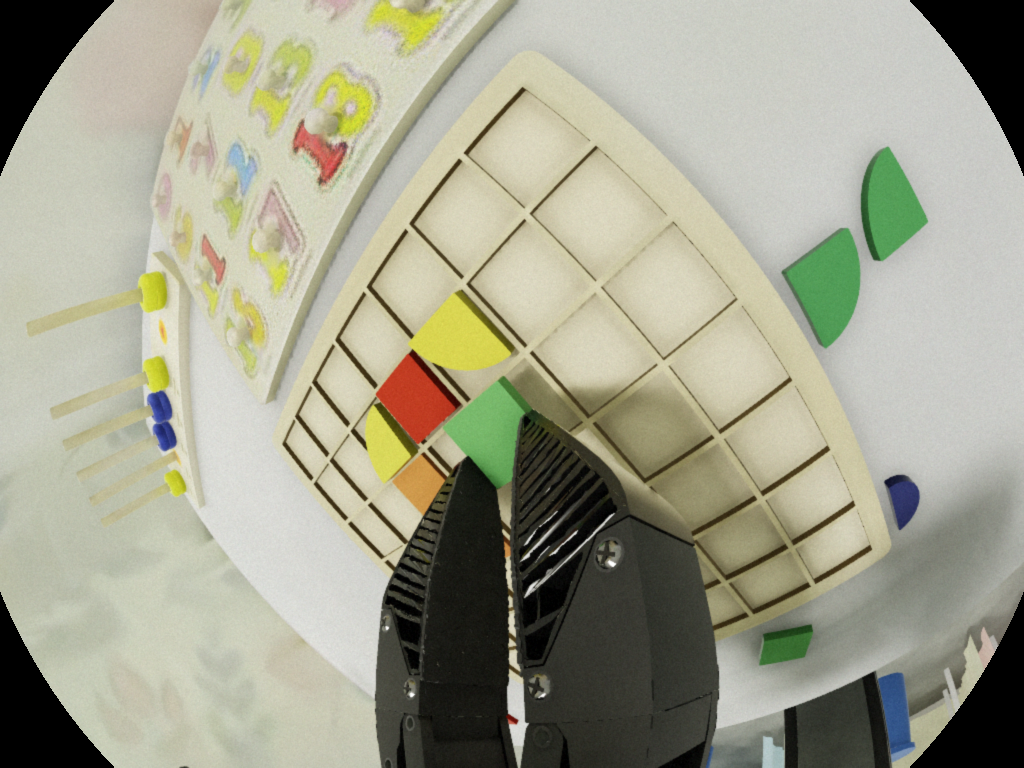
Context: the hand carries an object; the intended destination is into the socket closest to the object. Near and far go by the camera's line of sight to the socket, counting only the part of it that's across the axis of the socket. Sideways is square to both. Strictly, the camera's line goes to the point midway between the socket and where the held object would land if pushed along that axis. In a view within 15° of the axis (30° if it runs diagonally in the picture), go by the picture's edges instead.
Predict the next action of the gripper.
Roll the object 2° counterclockwise, as seen from its back end. Shift the object 1.8 mm right and 2.4 mm to the near side. Then push it straight in.

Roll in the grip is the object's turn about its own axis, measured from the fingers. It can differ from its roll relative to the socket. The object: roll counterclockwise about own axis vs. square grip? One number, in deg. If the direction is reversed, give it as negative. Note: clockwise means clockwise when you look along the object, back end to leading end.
0

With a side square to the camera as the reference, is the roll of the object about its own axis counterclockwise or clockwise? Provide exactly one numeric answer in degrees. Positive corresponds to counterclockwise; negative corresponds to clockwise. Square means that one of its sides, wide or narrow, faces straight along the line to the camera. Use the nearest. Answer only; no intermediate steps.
-11

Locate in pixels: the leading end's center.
(502, 432)

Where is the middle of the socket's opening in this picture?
(524, 414)

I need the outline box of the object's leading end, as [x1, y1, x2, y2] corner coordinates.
[449, 374, 562, 481]

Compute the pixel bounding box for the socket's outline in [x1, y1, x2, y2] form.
[470, 356, 583, 465]

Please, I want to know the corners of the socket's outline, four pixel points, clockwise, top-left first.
(470, 406), (524, 356), (583, 422), (524, 465)

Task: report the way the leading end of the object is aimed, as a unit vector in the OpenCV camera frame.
[0.34, -0.33, 0.88]

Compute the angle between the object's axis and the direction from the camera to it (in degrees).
35

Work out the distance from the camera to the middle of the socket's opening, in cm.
12.6 cm

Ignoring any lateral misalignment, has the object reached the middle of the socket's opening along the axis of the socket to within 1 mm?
no

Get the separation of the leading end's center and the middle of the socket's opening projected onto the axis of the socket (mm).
12.3

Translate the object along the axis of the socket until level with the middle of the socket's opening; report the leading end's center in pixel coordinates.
(516, 415)
